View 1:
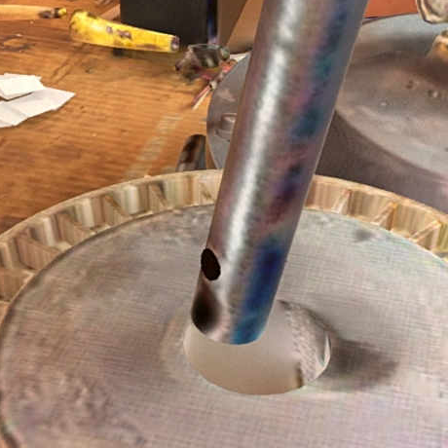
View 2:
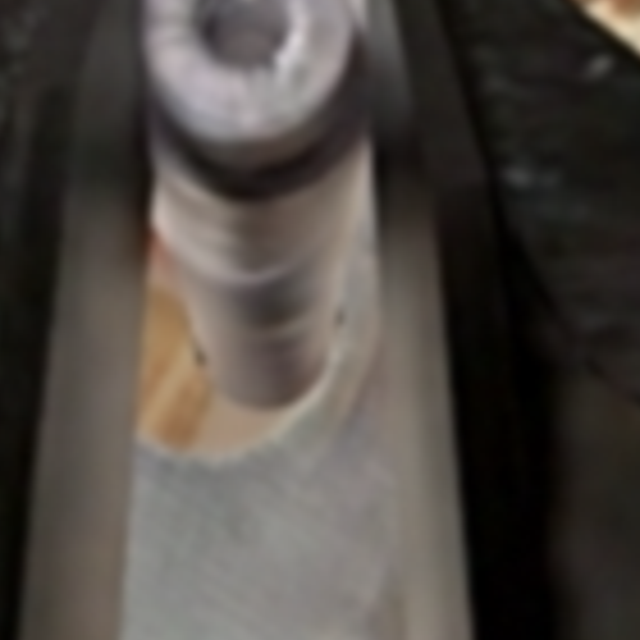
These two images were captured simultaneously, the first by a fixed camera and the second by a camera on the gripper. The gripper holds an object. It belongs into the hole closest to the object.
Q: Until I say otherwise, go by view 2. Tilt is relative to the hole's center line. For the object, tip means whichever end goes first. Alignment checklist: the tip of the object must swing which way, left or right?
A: left
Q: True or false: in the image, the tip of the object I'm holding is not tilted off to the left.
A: True
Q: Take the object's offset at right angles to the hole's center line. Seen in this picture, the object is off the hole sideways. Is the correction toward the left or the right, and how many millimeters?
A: Toward the left, 5.1 mm
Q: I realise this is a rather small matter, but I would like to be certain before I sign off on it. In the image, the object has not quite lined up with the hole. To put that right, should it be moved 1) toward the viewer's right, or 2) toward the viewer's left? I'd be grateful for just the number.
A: 2
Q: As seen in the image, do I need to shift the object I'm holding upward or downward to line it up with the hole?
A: upward
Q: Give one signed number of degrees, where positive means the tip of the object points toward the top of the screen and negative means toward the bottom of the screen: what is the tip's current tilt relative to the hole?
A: -3
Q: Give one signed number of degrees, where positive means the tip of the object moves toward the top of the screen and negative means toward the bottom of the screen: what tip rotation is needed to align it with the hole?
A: 3
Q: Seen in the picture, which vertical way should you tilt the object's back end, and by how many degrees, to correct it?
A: Down, 3°
